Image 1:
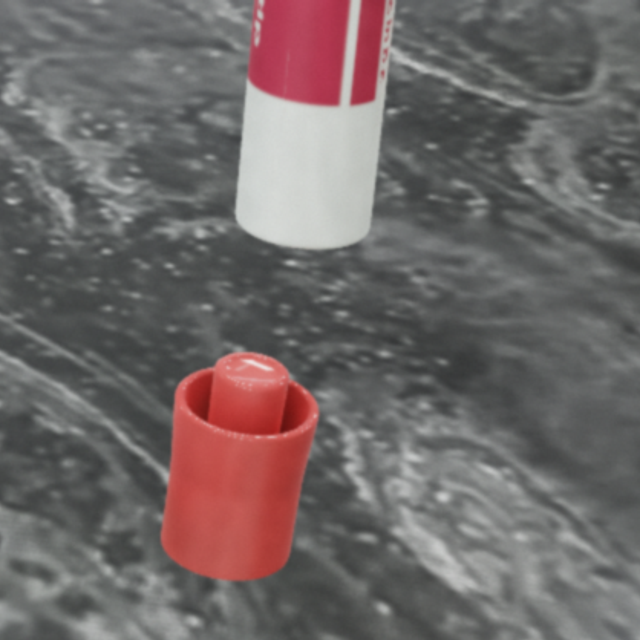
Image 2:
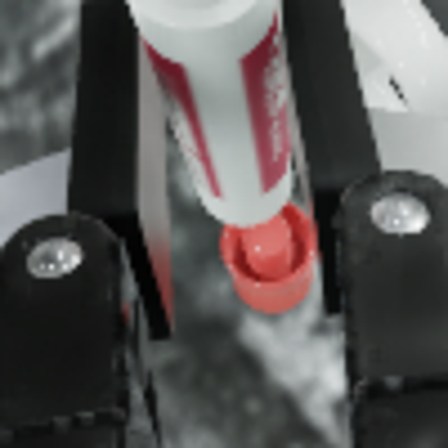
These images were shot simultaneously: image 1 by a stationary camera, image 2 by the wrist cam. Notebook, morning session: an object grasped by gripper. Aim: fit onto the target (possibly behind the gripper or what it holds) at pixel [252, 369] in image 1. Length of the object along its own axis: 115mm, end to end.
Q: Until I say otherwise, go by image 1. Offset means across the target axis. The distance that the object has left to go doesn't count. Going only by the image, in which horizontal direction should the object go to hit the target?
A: Leftward

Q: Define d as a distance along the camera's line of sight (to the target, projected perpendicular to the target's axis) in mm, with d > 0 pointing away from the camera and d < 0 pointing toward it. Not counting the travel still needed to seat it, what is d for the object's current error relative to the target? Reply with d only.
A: -1.2

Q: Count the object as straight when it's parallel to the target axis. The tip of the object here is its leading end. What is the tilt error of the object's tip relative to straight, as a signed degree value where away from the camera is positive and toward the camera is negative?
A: -6°

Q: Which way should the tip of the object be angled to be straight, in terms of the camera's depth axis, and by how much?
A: Away from the camera, 6°

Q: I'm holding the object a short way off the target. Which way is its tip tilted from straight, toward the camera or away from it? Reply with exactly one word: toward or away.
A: toward

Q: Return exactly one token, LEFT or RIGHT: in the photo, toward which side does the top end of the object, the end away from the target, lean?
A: LEFT

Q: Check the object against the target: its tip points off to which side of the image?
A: Right

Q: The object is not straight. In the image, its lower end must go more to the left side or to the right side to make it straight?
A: left
